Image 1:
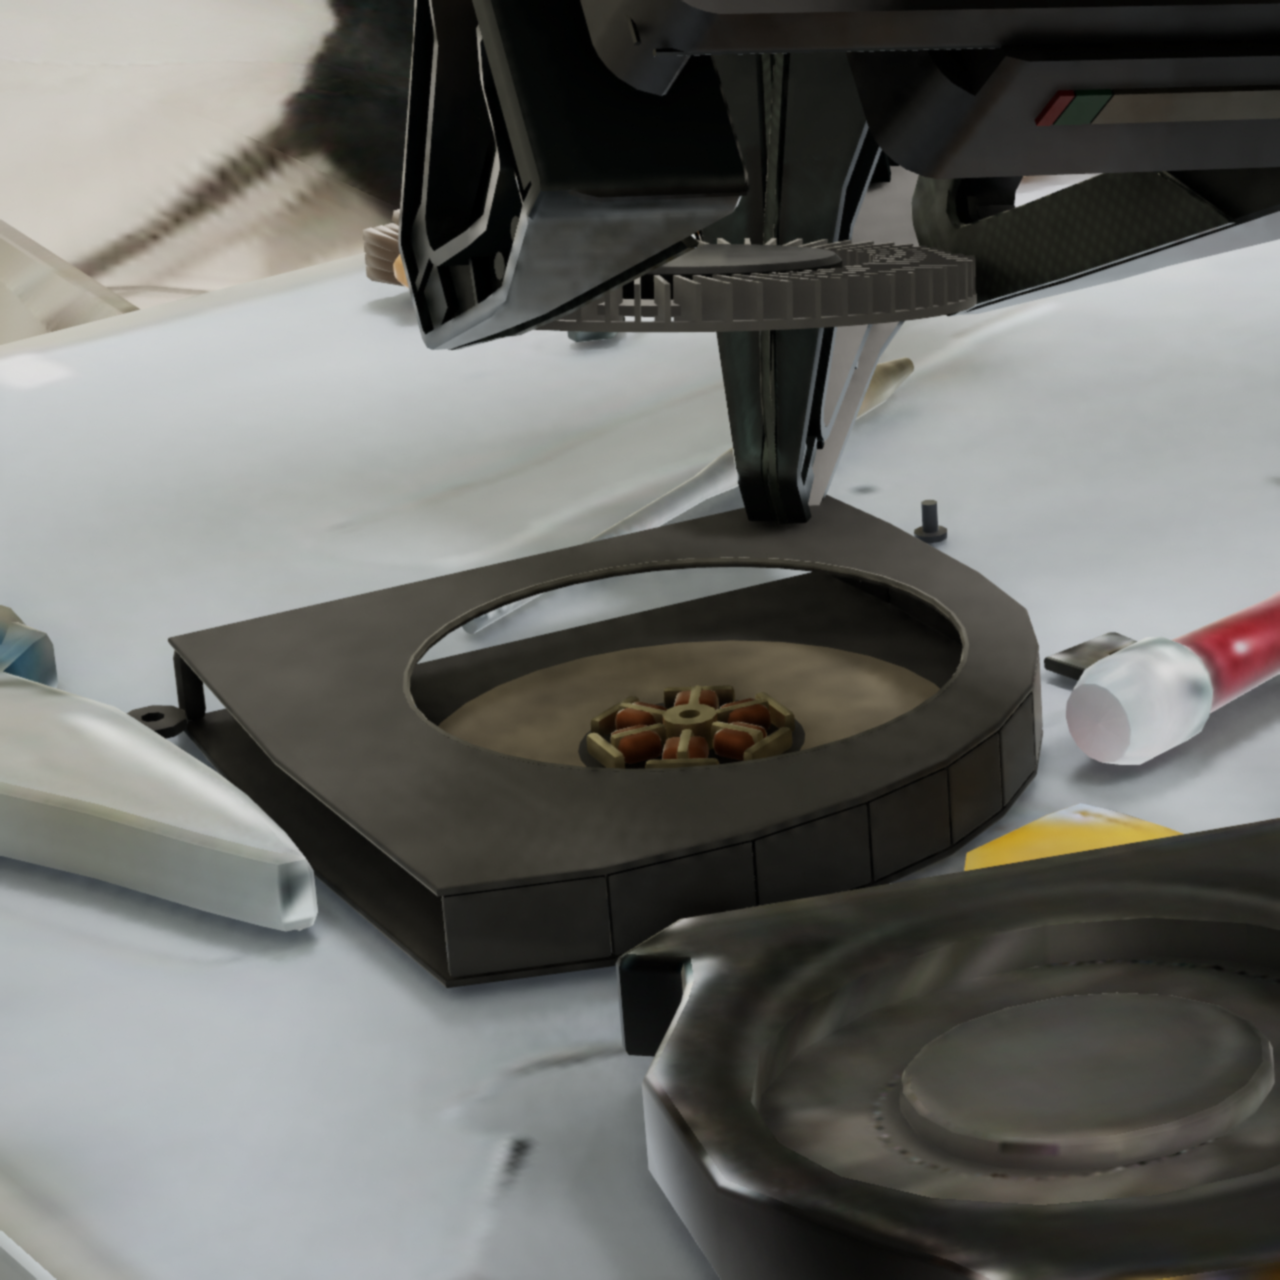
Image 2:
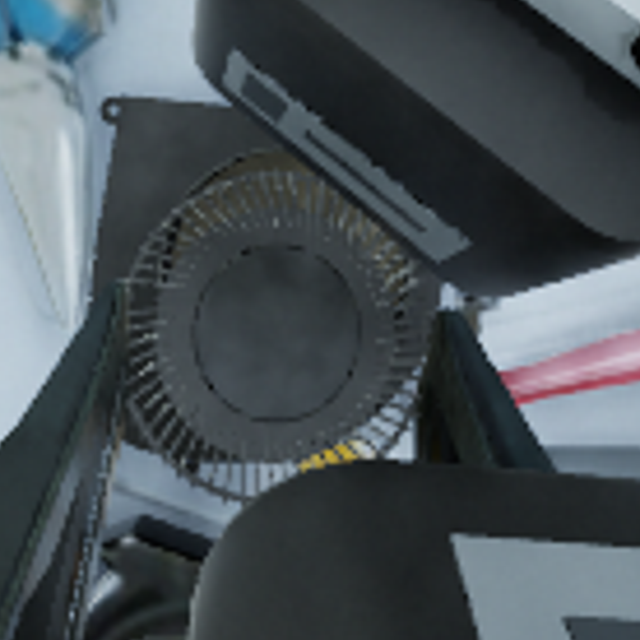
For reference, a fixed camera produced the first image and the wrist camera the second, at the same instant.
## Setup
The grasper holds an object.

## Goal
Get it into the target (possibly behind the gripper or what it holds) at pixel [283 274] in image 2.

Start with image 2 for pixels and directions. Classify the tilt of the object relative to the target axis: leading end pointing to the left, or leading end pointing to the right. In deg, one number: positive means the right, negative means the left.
-9
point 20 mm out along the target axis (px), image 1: (672, 488)
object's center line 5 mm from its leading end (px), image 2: (277, 330)
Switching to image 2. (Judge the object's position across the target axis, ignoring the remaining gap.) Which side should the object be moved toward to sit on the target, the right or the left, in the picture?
left
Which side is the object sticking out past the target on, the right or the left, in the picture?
right
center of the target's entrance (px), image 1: (685, 660)
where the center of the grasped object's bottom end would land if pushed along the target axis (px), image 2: (293, 288)
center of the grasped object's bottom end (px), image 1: (695, 305)
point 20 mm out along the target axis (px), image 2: (274, 289)
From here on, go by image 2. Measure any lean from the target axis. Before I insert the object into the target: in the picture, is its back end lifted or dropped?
Lifted
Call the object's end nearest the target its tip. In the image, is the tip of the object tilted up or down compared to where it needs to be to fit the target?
down
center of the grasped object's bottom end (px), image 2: (276, 328)
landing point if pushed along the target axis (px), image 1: (721, 663)
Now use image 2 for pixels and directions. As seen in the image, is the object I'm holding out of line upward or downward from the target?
downward
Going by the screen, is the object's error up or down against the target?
The error is down on the screen.
